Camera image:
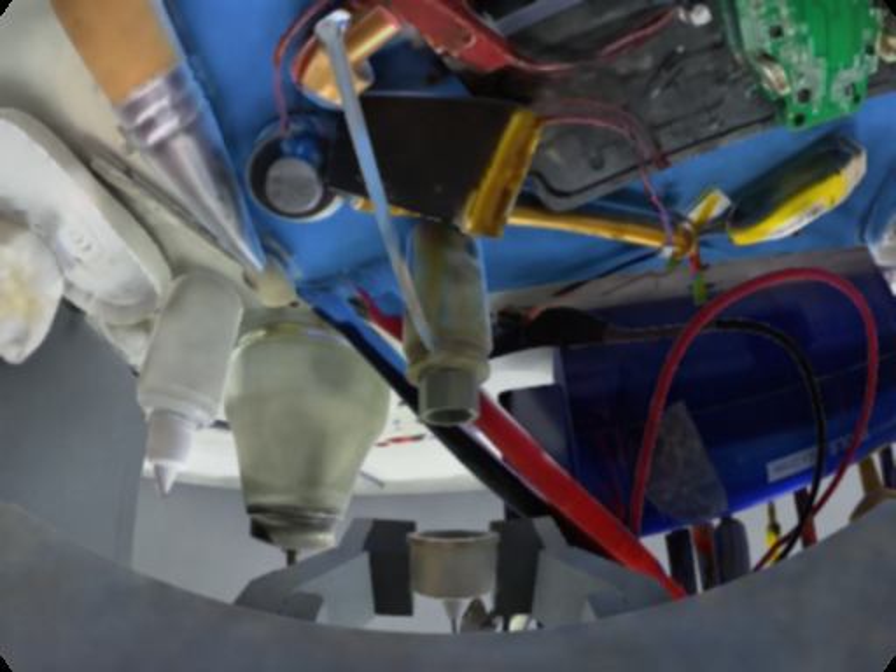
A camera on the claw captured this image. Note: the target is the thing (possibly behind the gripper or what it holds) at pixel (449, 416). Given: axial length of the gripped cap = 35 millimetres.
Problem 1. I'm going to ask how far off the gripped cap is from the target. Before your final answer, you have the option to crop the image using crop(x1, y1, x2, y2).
crop(270, 292, 650, 672)
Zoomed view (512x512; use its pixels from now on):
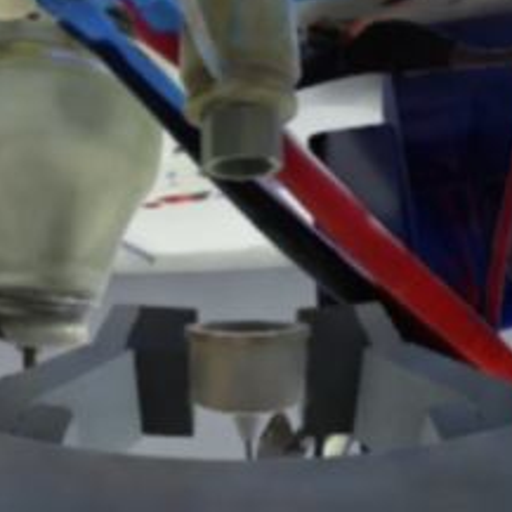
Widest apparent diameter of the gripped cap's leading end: 126 px
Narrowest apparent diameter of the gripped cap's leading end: 15 px
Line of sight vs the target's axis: 72°
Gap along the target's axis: 26 mm
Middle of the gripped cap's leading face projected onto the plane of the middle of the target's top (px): (241, 171)
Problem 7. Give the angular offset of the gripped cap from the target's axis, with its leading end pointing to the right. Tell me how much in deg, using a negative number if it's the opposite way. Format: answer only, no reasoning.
1
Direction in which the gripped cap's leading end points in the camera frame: [-0.01, -0.92, 0.39]
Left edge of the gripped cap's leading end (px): (184, 326)
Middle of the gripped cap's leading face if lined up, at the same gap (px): (248, 326)
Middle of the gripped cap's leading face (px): (247, 326)
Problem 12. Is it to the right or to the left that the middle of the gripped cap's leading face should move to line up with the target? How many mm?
0 mm
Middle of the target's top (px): (243, 168)
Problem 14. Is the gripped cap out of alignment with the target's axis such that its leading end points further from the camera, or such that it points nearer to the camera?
Nearer
